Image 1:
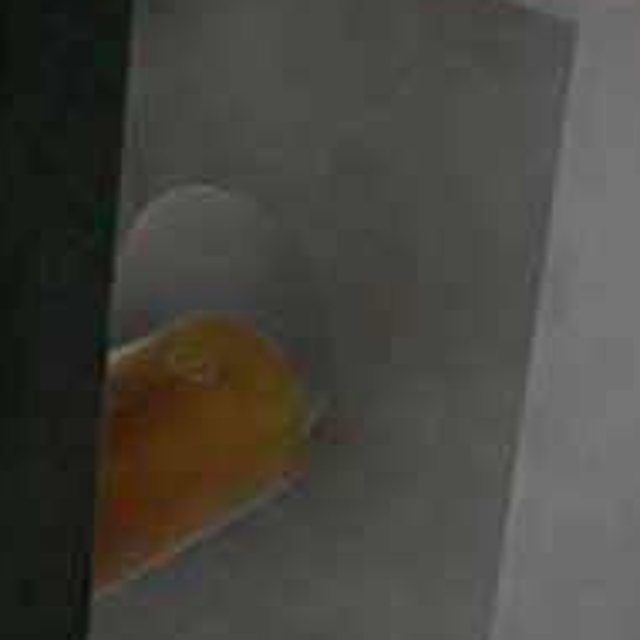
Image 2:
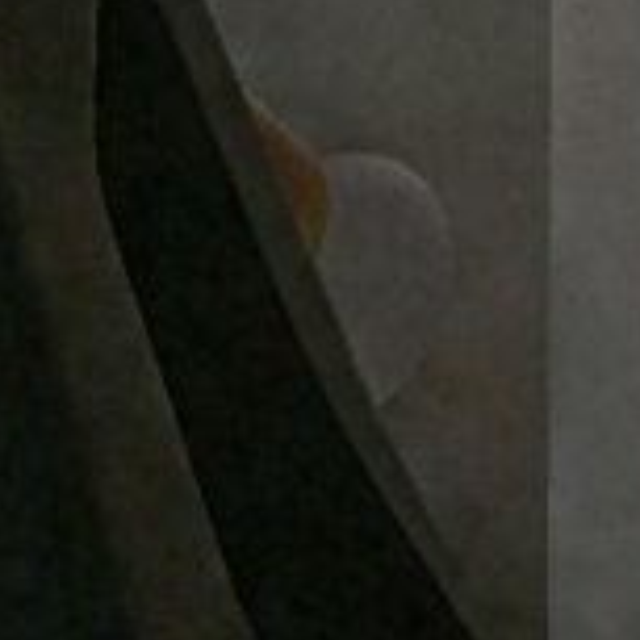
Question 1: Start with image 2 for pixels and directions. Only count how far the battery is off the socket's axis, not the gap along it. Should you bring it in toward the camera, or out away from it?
In toward the camera
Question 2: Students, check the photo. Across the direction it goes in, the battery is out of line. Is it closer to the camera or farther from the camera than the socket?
Farther
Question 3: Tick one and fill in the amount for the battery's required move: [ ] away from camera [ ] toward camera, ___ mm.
Toward camera, 4.2 mm
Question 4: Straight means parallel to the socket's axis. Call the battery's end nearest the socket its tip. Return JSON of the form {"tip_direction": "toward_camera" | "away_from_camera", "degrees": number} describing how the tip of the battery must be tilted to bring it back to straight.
{"tip_direction": "away_from_camera", "degrees": 3}
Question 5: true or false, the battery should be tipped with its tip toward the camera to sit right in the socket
false
